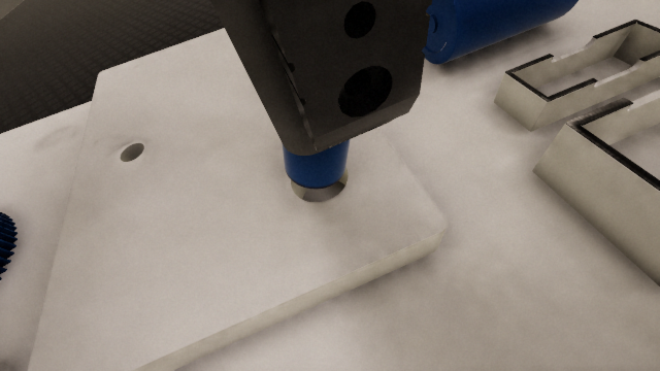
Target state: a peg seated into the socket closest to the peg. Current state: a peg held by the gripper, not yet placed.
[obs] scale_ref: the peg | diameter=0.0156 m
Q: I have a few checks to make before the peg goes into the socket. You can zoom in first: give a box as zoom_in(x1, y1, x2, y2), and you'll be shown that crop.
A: zoom_in(270, 130, 420, 280)
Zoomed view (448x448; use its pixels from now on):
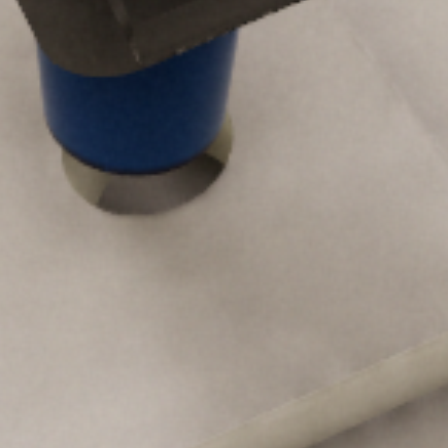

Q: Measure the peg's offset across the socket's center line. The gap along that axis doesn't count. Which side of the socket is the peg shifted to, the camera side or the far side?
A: The camera side, 5 mm.

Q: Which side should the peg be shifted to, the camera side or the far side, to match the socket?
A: The far side, 5 mm.

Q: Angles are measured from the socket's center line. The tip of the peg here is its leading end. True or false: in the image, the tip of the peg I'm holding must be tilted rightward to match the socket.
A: True

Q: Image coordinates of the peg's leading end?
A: [134, 106]

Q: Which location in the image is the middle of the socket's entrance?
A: [146, 141]

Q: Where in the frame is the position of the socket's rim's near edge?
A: [168, 209]

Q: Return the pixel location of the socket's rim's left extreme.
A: [63, 167]

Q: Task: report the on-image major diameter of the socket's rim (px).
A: 173 px

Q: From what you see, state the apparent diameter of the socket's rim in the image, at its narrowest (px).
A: 135 px

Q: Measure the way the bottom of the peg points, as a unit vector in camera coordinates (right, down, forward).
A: [-0.06, 0.59, 0.80]

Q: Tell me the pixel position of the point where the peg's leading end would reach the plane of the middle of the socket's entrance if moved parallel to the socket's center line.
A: [158, 177]
